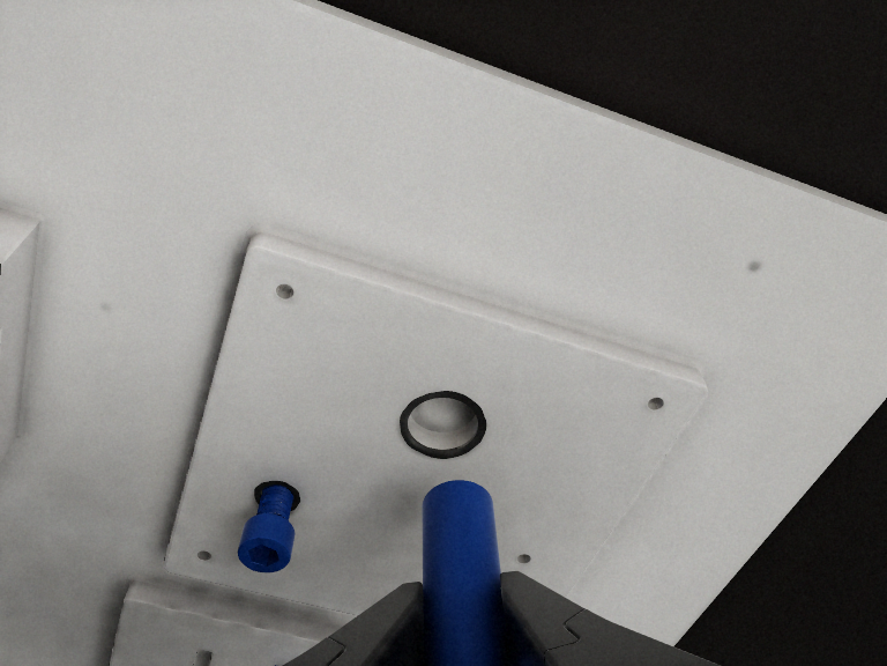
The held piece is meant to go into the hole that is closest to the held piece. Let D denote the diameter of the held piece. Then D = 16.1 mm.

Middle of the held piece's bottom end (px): (457, 505)
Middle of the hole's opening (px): (442, 425)
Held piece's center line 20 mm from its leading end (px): (461, 573)
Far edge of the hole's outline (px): (443, 451)
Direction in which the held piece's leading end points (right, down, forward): [-0.03, -0.53, 0.85]
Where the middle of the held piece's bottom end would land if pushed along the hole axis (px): (456, 446)
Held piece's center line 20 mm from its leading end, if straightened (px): (459, 576)
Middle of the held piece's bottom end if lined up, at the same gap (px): (442, 484)
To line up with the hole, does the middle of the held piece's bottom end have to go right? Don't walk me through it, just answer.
No
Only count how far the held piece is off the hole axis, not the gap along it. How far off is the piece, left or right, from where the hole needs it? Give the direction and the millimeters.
3.3 mm right
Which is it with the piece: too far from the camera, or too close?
Too far from the camera, 6.7 mm.
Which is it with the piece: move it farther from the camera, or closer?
Move it closer to the camera, 6.7 mm.
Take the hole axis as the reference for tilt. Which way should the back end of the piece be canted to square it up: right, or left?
It should be canted left.
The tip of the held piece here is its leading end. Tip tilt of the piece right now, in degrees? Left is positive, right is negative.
+2°
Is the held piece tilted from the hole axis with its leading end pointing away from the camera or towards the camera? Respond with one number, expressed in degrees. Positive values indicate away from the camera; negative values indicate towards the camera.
2
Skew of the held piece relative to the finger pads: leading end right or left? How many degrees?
0°
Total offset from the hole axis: 7.5 mm
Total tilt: 3°
